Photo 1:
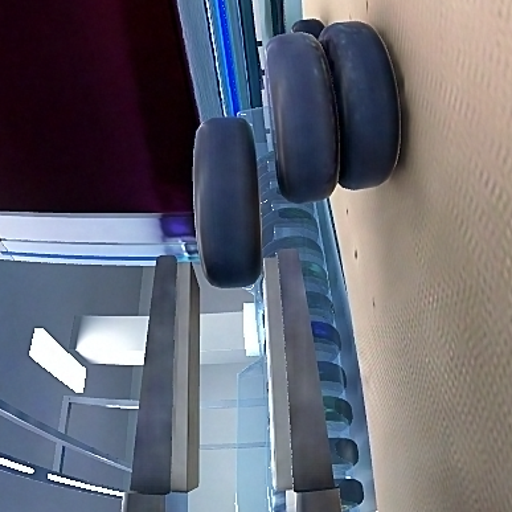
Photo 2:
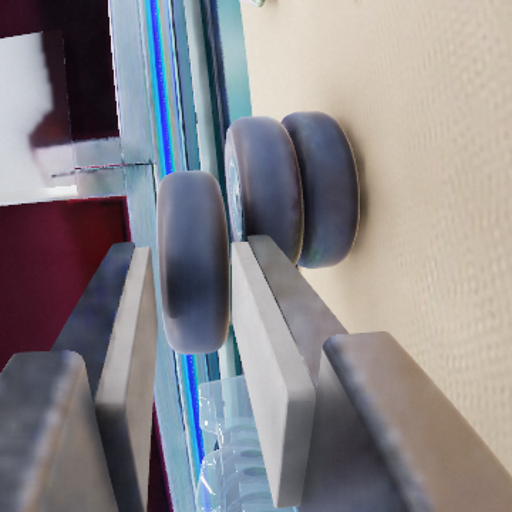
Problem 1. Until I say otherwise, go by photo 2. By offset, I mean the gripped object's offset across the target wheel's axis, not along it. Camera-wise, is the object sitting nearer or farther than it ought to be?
nearer
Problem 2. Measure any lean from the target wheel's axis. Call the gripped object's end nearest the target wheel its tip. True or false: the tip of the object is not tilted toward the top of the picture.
True
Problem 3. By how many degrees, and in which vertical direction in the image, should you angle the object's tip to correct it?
3° up
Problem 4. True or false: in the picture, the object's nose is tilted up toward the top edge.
False
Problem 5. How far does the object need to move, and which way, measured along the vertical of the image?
16 mm toward the top
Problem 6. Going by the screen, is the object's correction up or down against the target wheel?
The correction is up on the screen.
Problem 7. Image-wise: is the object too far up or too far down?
Too far down
